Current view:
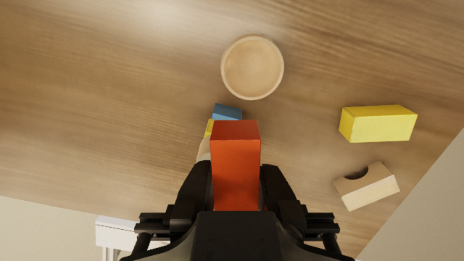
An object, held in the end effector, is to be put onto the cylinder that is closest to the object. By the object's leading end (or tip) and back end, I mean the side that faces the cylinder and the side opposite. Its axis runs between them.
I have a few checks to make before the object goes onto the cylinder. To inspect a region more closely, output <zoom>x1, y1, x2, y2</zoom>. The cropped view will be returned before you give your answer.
<zoom>170, 80, 320, 230</zoom>
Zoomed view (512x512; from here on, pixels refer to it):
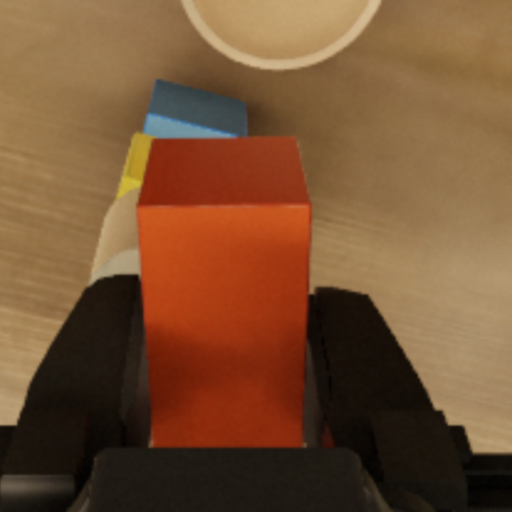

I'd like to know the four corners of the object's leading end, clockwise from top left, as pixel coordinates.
(149, 137), (298, 135), (290, 376), (163, 378)

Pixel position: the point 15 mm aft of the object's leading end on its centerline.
(226, 307)

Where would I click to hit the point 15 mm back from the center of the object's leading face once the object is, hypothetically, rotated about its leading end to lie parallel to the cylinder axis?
(226, 309)

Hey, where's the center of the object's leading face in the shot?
(225, 266)

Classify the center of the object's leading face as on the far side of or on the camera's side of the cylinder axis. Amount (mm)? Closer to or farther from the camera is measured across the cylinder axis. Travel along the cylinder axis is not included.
12.1 mm to the camera's side

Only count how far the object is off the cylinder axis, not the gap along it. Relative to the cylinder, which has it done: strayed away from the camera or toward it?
toward

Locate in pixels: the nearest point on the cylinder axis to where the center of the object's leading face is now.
(151, 307)

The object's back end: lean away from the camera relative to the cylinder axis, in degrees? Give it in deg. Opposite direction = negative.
-1

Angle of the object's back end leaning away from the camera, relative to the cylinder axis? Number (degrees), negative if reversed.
-1

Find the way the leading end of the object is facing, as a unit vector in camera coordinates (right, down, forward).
[0.00, -0.42, 0.91]

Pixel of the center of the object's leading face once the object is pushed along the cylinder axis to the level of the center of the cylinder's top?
(225, 262)

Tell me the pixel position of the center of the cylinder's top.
(151, 303)

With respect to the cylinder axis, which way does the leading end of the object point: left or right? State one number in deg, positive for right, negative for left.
0
